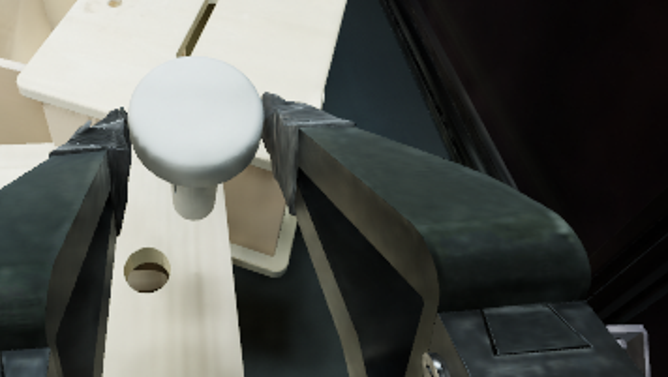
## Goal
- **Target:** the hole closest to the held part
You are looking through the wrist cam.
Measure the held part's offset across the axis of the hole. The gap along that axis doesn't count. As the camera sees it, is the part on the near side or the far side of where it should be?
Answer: the far side

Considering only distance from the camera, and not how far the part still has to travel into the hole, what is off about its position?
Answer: It is too far from the camera

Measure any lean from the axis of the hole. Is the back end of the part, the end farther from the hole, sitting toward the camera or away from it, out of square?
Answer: Toward the camera

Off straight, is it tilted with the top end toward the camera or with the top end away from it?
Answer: Top toward

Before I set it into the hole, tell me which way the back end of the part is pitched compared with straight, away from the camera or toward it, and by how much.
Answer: Toward the camera by 7°

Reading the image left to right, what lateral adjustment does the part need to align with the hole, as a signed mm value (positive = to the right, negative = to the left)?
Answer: -16.8 mm

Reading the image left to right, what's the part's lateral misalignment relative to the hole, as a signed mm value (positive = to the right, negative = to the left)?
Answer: +16.8 mm
